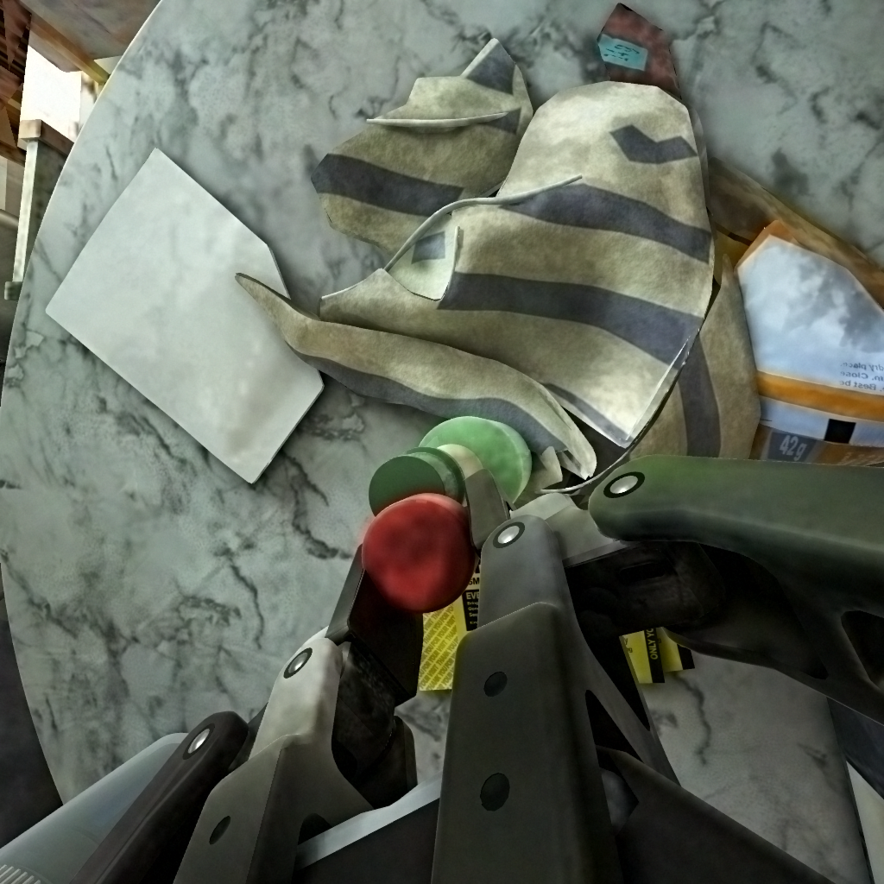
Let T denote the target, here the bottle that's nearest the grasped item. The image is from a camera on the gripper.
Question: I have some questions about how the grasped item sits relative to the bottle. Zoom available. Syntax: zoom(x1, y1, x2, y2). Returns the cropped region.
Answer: zoom(290, 380, 600, 690)
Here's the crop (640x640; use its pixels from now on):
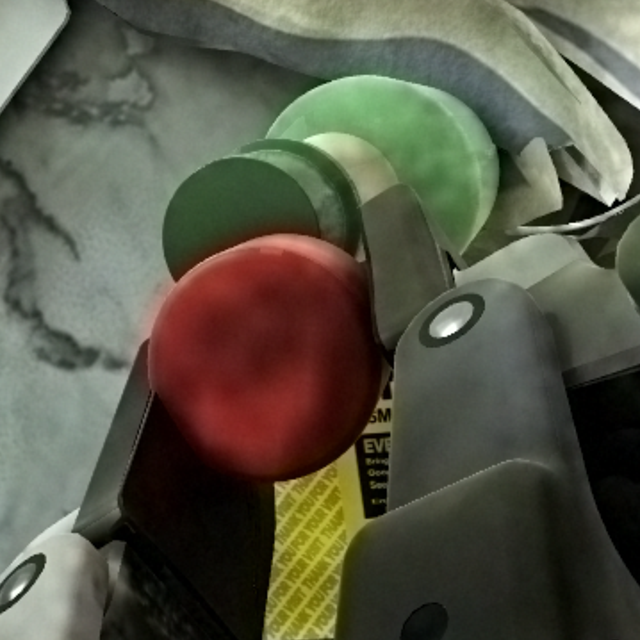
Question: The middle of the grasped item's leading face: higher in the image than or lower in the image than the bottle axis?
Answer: lower
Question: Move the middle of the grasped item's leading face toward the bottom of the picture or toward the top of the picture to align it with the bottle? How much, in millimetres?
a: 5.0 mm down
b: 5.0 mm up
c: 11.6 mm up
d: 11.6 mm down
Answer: c
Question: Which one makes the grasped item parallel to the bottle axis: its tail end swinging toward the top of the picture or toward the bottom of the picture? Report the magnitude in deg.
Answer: 0°
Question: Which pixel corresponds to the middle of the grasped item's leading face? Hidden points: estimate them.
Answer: (287, 339)
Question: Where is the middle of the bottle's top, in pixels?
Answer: (239, 239)
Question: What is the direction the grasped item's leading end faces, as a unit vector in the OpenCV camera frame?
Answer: [0.19, 0.00, 0.98]
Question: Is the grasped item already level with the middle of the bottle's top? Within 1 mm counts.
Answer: no
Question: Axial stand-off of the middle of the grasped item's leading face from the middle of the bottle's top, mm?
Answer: 2.9 mm
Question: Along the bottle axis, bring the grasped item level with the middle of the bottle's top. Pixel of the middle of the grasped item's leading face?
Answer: (292, 333)
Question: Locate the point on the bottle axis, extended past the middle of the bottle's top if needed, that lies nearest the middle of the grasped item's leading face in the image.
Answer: (232, 242)
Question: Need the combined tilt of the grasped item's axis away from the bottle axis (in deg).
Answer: 0°
